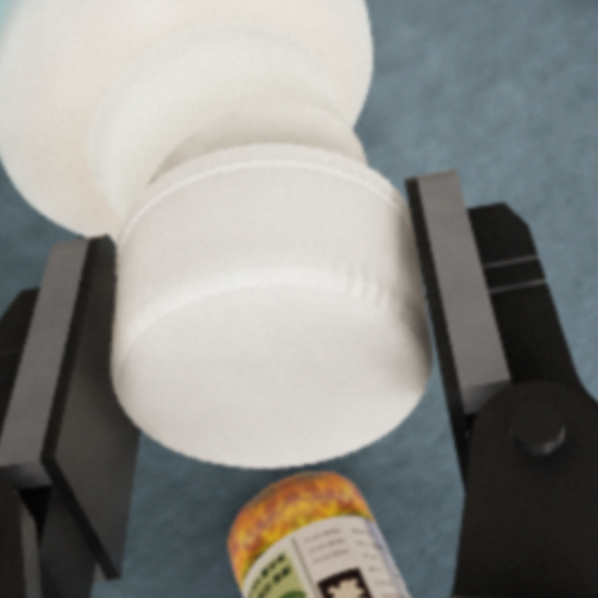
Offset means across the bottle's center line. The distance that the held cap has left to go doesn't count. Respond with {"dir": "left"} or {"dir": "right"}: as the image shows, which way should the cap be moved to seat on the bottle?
{"dir": "right"}
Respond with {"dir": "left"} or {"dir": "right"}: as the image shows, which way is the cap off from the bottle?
{"dir": "left"}
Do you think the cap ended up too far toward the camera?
Yes
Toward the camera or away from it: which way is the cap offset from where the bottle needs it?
Toward
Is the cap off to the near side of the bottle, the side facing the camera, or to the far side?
near
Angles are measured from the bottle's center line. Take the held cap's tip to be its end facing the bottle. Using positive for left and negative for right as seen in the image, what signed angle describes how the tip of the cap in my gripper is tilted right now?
-19°
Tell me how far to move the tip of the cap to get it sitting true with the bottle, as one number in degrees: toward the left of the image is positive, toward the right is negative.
19°
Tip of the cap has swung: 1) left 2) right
2
